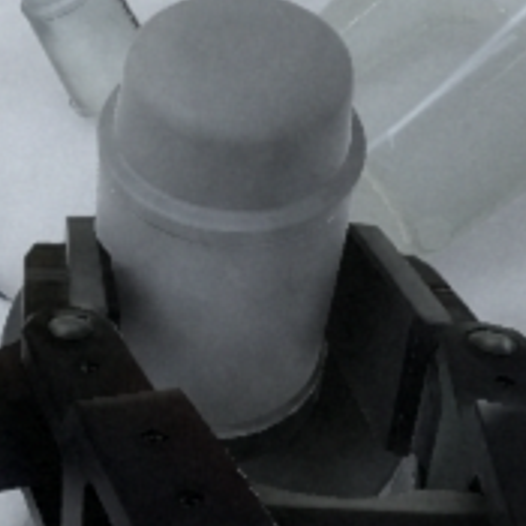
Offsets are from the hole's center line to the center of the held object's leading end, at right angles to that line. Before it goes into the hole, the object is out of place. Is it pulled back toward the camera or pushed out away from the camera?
Pushed out
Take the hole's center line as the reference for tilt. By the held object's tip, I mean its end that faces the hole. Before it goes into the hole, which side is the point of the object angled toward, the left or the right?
It's angled toward the left.
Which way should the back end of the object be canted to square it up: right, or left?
It should be canted left.
